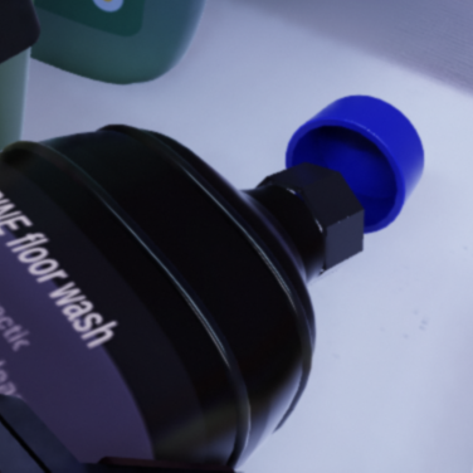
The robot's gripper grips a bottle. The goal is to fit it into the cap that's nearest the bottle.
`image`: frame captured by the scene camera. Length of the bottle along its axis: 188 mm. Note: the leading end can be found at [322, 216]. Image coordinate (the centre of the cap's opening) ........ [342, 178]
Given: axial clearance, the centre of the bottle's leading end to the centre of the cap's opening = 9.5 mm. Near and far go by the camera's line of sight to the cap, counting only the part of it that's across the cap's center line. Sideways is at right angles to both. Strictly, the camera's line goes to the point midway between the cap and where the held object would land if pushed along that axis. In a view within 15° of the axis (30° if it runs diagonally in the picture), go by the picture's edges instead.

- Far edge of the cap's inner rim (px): [314, 210]
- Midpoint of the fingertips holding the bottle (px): [58, 378]
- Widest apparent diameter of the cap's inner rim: 116 px
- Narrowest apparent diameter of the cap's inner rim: 89 px
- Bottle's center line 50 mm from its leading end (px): [156, 291]
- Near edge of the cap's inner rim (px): [374, 143]
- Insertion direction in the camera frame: [0.39, -0.47, 0.79]
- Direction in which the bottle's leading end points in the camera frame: [0.59, -0.26, 0.77]
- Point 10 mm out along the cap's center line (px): [324, 198]
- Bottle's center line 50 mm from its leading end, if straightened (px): [205, 347]
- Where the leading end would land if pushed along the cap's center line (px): [339, 196]
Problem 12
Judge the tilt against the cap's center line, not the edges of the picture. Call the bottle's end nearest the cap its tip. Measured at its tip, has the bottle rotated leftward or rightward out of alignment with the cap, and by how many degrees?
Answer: Rightward, 17°
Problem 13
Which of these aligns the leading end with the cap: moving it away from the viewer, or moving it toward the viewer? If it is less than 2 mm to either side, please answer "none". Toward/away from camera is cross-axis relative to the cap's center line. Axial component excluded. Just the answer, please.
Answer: Toward
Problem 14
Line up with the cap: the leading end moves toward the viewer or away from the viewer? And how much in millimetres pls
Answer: Toward, 5 mm
